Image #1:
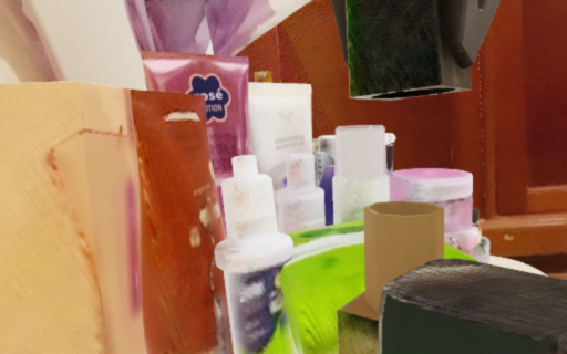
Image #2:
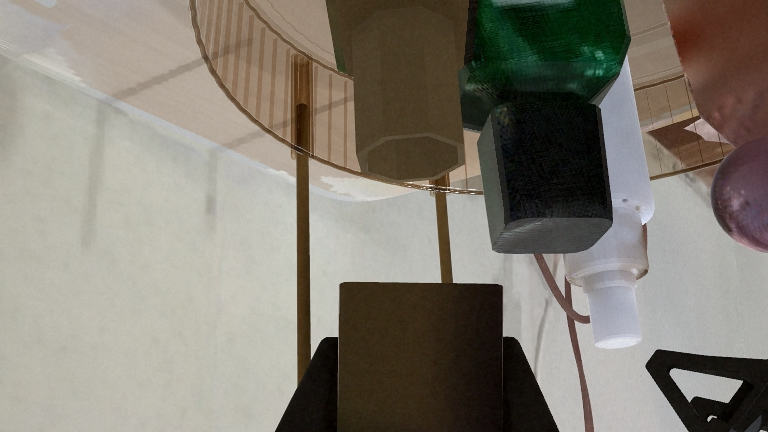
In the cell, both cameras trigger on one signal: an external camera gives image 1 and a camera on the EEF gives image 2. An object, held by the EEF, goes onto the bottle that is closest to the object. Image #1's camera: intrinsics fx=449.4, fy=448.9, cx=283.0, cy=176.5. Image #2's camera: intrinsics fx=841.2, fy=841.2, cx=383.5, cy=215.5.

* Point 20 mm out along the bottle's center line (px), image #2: (417, 250)
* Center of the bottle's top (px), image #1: (403, 208)
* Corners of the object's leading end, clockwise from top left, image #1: (347, 98), (439, 85), (473, 89), (391, 100)
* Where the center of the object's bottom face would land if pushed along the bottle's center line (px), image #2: (409, 142)
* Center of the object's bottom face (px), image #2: (420, 310)
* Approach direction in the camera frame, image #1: [0.04, 0.99, 0.14]
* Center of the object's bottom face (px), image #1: (412, 93)
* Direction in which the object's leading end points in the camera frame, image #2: [0.02, -0.92, 0.40]
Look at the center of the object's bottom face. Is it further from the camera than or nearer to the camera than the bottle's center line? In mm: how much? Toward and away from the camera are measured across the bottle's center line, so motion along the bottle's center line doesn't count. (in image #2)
Nearer, 7.3 mm
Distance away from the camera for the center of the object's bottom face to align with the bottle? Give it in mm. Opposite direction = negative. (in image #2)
7.3
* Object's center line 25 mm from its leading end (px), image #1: (407, 10)
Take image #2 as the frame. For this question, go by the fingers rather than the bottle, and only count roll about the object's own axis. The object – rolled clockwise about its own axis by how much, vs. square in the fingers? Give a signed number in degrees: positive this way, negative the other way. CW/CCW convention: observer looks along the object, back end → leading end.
2
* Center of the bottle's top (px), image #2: (411, 159)
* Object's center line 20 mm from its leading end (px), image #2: (419, 421)
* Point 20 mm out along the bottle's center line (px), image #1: (403, 142)
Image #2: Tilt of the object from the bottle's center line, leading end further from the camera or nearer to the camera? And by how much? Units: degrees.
Further, 1 deg
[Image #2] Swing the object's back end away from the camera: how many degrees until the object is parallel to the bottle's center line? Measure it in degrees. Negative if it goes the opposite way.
1
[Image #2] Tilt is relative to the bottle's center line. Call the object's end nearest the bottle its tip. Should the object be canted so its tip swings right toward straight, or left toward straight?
Left
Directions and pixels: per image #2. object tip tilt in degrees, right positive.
4
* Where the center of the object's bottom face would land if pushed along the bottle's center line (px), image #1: (411, 203)
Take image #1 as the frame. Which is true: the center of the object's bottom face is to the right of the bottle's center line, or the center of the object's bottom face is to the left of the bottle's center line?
Right
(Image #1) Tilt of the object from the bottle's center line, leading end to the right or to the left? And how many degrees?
Right, 3 deg
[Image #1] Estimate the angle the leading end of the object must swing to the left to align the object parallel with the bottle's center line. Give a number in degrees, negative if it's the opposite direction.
3
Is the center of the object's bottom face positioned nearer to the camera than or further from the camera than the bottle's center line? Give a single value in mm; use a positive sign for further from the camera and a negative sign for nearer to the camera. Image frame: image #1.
6.9
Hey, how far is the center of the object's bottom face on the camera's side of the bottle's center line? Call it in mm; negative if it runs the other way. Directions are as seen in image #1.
-6.9
